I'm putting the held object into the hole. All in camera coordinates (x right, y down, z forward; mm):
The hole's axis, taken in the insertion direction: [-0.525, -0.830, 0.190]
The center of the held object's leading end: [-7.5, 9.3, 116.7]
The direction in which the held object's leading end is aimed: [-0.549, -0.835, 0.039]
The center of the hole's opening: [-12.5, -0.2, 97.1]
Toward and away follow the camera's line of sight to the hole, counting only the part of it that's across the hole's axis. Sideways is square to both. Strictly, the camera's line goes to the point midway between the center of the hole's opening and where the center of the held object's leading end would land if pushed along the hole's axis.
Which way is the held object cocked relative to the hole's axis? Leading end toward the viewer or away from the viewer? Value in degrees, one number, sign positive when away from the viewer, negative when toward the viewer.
-9
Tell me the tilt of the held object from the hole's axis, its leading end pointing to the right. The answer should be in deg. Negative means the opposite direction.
-2
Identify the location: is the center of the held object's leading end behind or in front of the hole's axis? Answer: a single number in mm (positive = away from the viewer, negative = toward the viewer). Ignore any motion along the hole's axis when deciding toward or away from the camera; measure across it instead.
21
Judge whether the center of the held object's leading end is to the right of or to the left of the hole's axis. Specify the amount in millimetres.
Right, 1 mm
